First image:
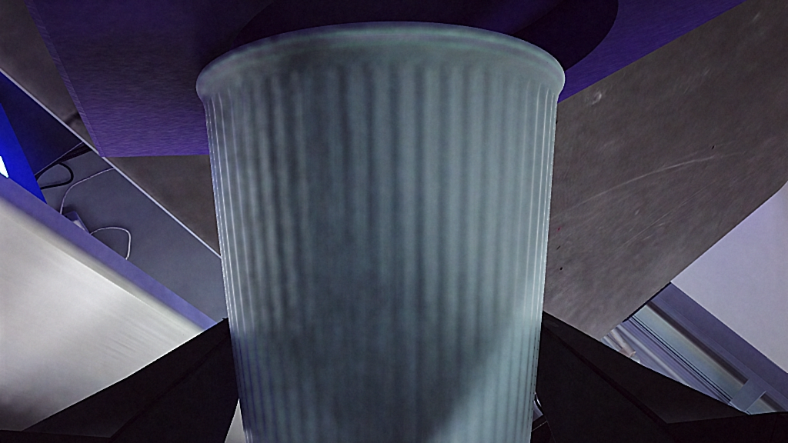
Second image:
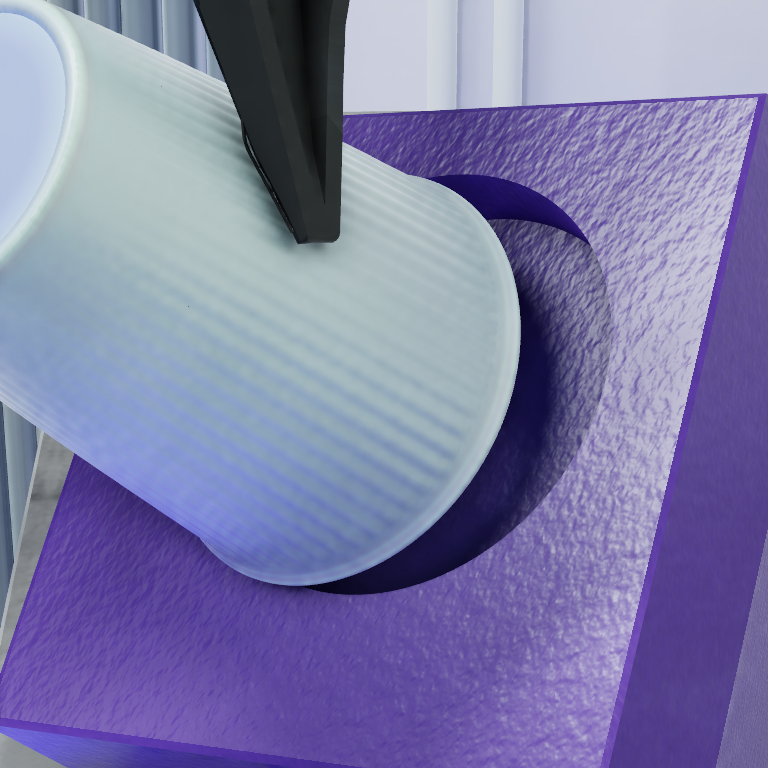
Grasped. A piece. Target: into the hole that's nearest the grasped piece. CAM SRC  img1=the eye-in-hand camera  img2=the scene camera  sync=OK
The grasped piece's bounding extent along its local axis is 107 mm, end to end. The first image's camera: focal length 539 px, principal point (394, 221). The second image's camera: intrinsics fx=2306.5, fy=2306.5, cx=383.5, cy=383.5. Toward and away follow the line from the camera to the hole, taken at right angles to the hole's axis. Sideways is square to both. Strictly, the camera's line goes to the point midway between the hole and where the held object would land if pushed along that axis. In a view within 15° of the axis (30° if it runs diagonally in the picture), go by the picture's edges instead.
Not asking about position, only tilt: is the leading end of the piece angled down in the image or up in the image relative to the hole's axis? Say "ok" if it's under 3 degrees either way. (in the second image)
up
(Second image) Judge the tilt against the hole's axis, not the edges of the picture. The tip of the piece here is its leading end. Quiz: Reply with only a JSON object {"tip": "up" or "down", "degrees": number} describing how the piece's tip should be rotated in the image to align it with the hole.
{"tip": "down", "degrees": 7}
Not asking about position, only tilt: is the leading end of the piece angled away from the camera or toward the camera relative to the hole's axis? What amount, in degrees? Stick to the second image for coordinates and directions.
0 degrees
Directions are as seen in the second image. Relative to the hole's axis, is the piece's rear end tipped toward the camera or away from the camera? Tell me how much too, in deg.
0 degrees
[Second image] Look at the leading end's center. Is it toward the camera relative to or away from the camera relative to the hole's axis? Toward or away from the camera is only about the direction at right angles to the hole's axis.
away
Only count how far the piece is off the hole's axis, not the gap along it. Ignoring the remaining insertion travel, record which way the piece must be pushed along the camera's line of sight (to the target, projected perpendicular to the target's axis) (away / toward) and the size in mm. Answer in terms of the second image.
Toward, 6 mm
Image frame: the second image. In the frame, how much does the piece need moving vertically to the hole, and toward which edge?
8 mm, toward the top edge
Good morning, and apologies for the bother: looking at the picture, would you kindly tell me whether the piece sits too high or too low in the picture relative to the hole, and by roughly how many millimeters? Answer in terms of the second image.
Too low, by 8 mm
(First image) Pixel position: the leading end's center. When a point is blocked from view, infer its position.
(379, 92)
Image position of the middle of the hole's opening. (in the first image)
(418, 63)
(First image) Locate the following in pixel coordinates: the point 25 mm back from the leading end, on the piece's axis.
(382, 197)
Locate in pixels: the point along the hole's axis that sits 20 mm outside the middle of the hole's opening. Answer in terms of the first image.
(429, 144)
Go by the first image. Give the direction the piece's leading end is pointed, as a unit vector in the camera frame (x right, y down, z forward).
[-0.02, -1.00, 0.05]
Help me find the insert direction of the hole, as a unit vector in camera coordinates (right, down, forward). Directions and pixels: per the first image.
[-0.13, -0.99, 0.11]
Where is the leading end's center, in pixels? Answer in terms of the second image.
(340, 377)
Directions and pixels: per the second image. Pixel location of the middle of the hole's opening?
(400, 376)
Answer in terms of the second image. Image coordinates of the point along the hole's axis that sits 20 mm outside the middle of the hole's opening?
(348, 329)
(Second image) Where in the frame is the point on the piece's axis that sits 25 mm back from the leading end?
(260, 330)
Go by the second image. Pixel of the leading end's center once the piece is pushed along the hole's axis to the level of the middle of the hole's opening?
(355, 391)
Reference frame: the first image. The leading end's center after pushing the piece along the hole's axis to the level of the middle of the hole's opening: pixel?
(376, 67)
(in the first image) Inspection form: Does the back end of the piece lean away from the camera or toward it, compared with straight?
The back end leans 3° away from the camera.
